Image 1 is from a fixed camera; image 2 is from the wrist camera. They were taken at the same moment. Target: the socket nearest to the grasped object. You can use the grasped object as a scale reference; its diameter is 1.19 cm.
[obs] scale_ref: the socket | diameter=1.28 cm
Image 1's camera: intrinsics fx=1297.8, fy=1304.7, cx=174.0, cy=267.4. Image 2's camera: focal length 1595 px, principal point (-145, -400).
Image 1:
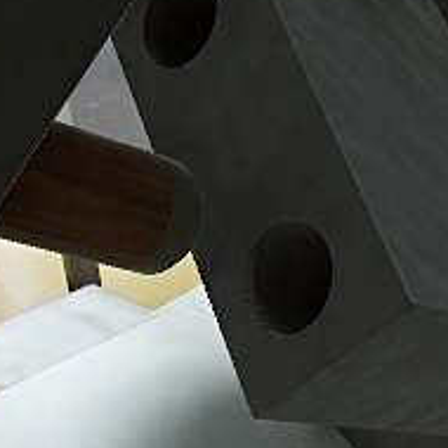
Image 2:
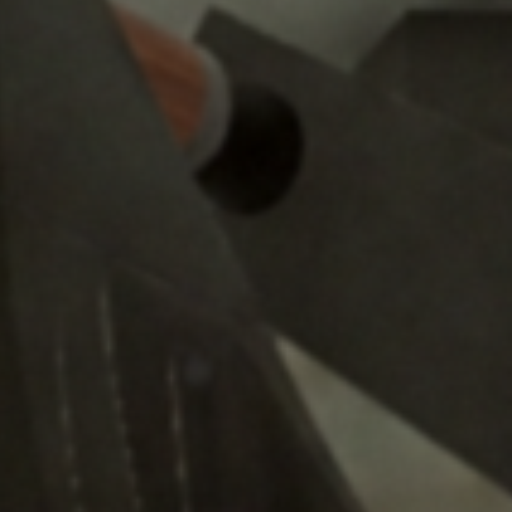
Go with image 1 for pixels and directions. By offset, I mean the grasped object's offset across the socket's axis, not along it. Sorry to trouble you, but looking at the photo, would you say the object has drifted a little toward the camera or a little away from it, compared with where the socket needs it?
away
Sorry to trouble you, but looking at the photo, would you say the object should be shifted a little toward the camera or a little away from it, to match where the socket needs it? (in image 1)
toward
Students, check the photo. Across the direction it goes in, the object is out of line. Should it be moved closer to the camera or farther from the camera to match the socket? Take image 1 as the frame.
Closer
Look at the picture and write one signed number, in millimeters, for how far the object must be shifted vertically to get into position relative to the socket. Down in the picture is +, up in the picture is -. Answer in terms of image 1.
+3.2 mm
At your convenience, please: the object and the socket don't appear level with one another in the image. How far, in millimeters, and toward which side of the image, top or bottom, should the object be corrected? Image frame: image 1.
Toward the bottom, 3.2 mm
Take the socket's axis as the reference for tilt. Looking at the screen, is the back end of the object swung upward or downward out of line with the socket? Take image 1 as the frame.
upward
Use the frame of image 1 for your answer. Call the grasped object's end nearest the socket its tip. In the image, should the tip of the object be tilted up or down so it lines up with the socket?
up
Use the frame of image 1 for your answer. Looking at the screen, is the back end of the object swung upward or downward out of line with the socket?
upward
